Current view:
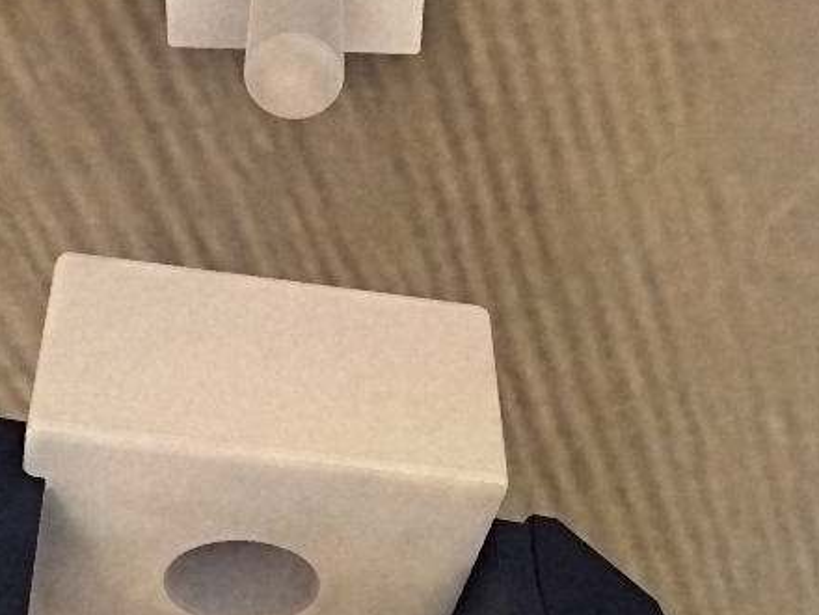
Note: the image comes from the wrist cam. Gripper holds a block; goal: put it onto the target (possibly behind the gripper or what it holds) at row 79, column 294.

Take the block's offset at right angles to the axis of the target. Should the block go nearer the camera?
Yes
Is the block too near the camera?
No
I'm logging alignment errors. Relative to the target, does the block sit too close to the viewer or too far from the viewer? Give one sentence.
It sits too far from the viewer.
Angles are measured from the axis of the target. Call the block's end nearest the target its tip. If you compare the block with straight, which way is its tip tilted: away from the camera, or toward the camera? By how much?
Toward the camera, 10 degrees
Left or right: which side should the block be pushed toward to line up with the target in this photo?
right
